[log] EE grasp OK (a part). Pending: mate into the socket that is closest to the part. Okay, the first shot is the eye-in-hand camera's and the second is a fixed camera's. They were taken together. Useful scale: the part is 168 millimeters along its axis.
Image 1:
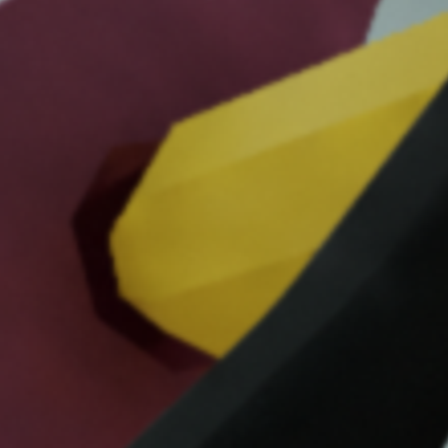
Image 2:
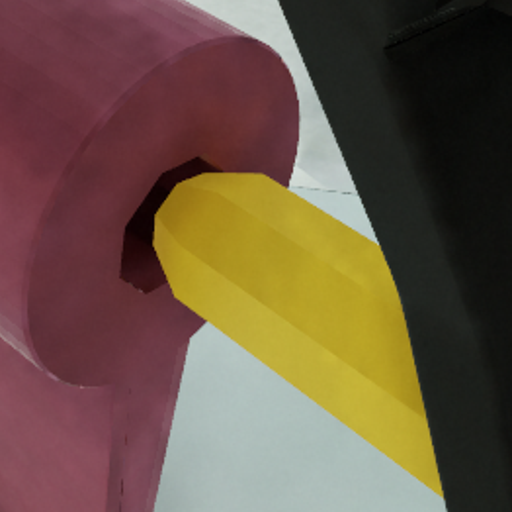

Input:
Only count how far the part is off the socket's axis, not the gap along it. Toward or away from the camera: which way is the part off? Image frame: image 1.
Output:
Toward the camera

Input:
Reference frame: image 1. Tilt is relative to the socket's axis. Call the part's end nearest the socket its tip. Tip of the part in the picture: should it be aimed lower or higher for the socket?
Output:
lower
